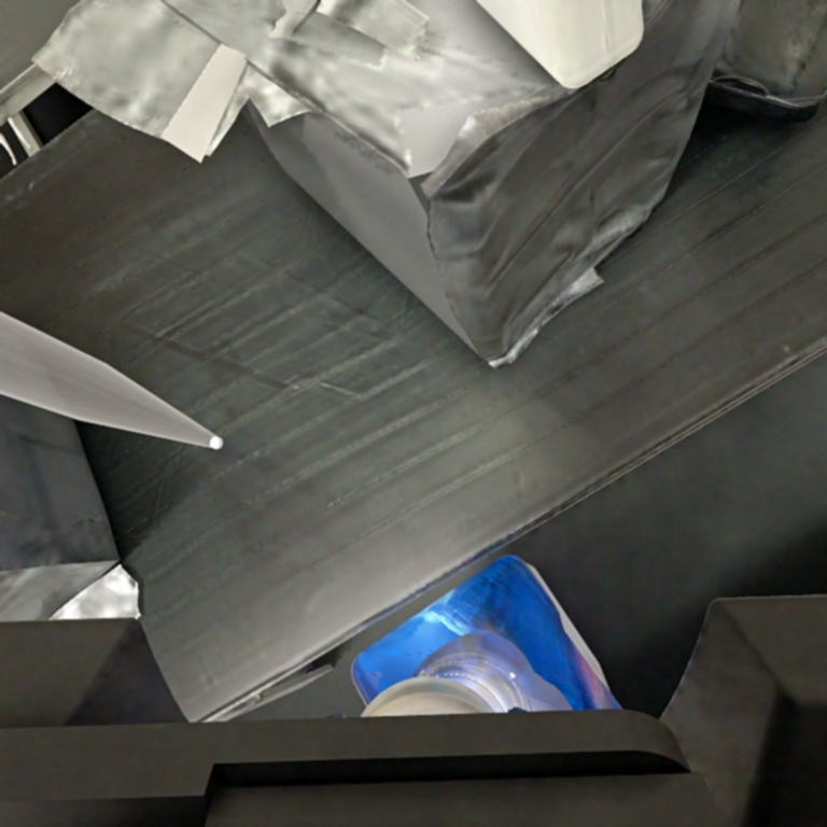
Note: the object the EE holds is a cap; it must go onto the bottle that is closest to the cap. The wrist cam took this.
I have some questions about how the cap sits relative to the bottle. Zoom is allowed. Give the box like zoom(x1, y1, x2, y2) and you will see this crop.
zoom(300, 537, 590, 827)
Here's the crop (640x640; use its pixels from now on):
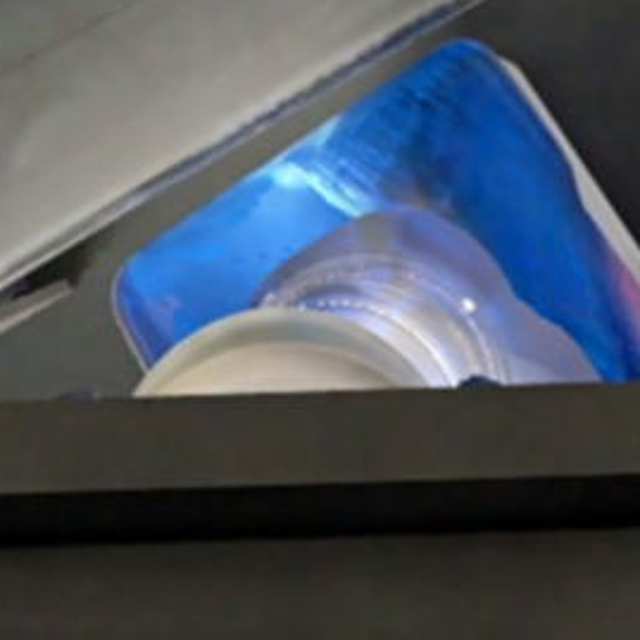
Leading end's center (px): (284, 503)
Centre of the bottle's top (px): (334, 440)
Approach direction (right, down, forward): [0.22, 0.24, 0.95]
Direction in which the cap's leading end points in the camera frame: [0.01, 0.27, 0.96]
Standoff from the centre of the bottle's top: 16 mm
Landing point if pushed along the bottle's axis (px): (310, 465)
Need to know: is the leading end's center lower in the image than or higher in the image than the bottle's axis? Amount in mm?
Lower, 3 mm
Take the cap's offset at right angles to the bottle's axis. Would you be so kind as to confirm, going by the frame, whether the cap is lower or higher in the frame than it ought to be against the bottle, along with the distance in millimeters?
Lower, 3 mm
